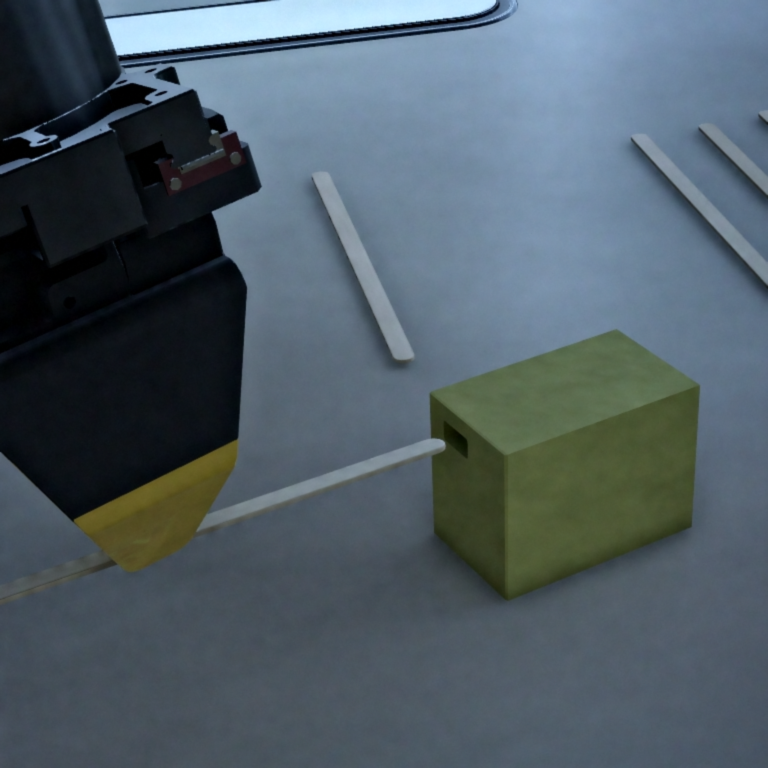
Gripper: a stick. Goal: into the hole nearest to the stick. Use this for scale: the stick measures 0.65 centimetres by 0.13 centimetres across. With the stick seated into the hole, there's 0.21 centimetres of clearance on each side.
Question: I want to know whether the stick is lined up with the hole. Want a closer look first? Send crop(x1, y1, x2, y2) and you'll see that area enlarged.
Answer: crop(310, 320, 530, 540)
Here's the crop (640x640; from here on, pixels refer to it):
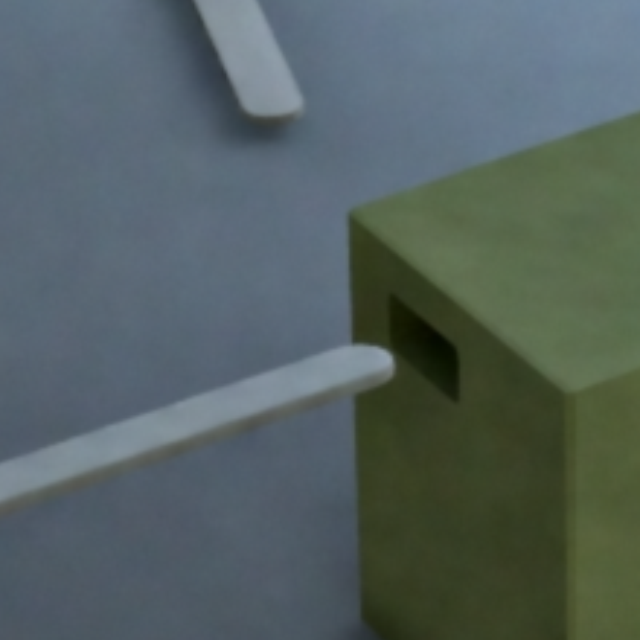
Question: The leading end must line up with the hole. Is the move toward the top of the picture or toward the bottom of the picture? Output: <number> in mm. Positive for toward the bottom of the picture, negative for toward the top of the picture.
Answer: 0.3
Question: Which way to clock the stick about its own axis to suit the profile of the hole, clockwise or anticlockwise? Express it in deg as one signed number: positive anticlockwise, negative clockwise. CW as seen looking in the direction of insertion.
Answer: -9
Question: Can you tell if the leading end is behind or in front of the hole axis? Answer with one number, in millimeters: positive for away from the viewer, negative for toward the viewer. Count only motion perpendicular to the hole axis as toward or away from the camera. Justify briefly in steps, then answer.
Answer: Leading end at (387, 356), hole at (423, 347)
Gap along the axis ≈ 7.1 mm
Pushed straight in, it lands at (463, 330)
Its miss has a component of 43.3 px toward the viewer
Scale that way ≈ 5.49 px/mm
Offset = 43.3 / 5.49 = 7.9 mm
Answer: -7.9
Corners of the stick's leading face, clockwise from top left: (368, 338), (404, 360), (406, 375), (369, 353)
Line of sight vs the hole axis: 64 degrees
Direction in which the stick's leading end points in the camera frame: [0.87, -0.28, 0.41]
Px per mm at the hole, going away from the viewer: 5.4
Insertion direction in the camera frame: [0.87, -0.29, 0.41]
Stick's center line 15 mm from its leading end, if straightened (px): (222, 414)
